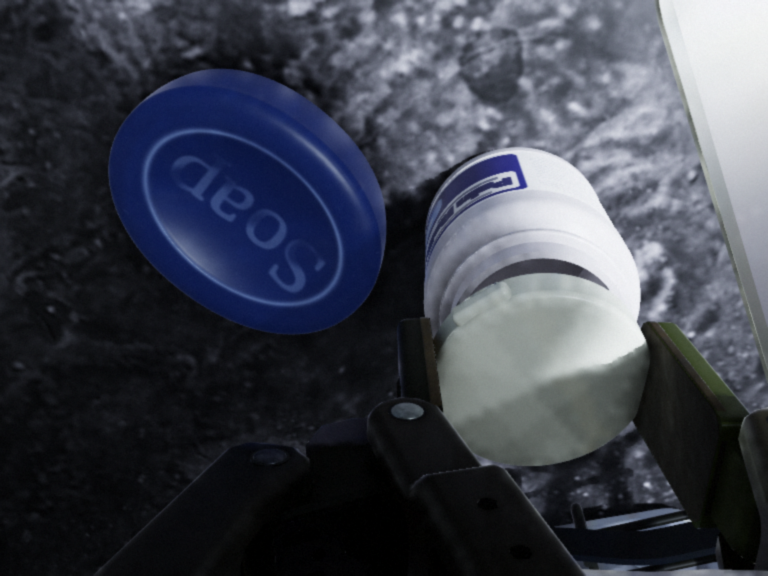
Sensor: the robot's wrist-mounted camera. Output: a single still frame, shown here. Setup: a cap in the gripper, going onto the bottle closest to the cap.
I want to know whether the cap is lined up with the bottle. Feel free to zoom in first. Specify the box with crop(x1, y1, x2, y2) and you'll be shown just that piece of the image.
crop(370, 200, 690, 520)
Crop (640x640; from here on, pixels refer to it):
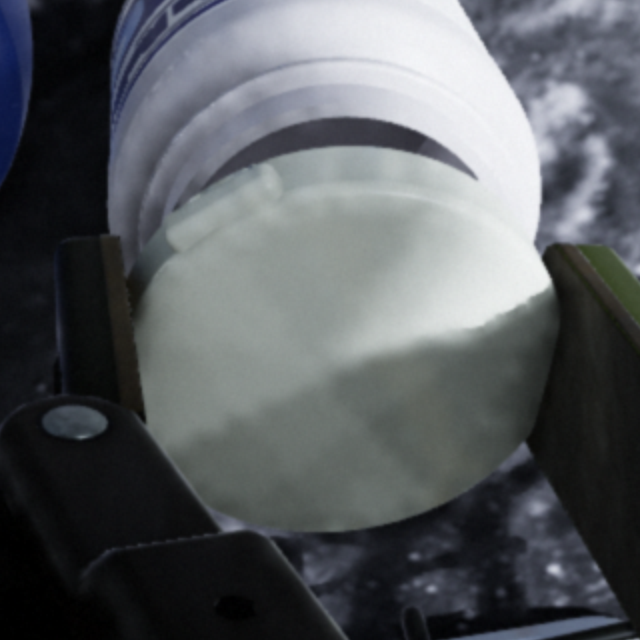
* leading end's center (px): (328, 326)
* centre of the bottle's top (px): (338, 268)
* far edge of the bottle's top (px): (375, 417)
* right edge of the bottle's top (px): (517, 225)
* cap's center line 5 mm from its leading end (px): (336, 357)
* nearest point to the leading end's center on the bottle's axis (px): (346, 301)
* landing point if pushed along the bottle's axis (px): (320, 292)
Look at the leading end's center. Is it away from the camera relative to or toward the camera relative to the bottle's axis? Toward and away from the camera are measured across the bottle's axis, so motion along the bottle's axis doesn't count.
away
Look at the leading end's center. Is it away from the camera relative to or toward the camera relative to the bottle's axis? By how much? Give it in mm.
away, 2 mm
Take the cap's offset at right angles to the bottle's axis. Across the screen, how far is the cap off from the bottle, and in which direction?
2 mm to the left
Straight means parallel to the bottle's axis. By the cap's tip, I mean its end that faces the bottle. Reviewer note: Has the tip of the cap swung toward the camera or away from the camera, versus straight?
The tip has swung 9.3° toward the camera.
